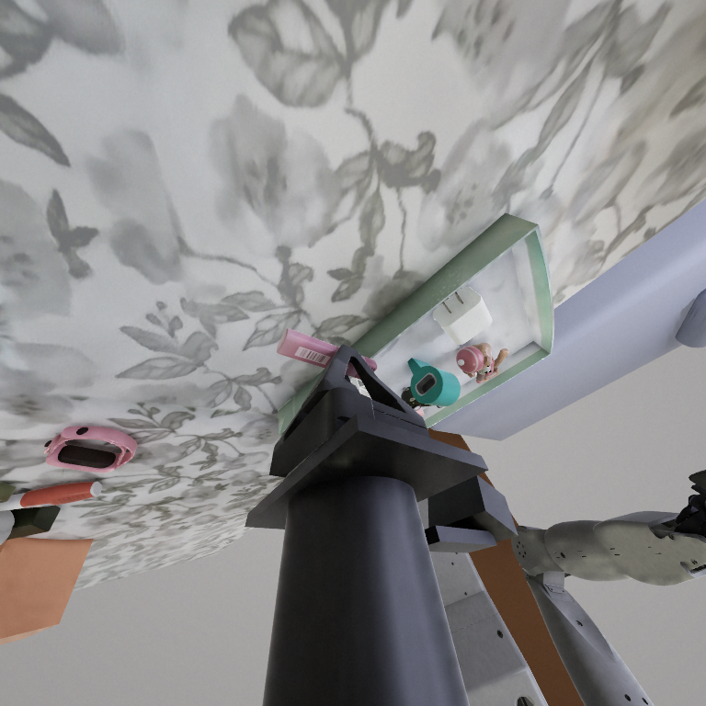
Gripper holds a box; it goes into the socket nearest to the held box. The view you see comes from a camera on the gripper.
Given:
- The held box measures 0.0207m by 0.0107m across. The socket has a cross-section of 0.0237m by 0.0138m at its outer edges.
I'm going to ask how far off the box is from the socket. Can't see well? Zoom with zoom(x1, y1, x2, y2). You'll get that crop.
zoom(270, 280, 460, 470)
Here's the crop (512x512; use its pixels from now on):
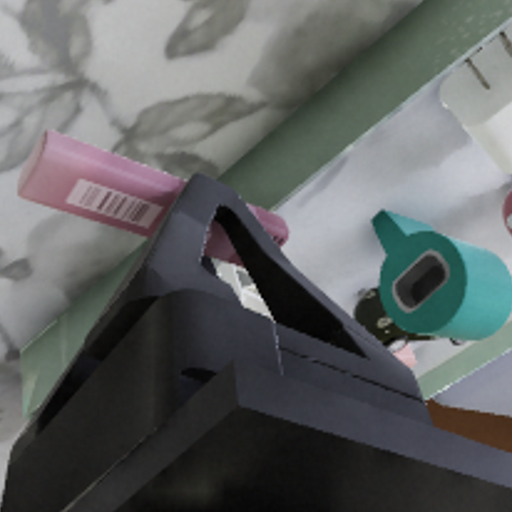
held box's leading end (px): (272, 245)
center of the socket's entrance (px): (419, 281)
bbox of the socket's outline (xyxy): [395, 254, 445, 307]
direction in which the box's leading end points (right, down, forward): [0.81, 0.31, 0.49]
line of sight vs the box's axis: 54°
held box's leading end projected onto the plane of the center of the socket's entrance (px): (425, 282)
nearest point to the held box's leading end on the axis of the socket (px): (267, 244)
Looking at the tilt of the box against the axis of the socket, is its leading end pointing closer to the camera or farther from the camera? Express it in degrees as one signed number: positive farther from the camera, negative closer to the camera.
-5
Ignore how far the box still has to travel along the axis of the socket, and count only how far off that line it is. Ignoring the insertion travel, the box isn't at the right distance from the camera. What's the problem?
It's too close to the camera.
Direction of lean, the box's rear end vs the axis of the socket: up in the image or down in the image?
up
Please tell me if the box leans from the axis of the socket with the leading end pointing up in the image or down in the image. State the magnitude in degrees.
down, 4°
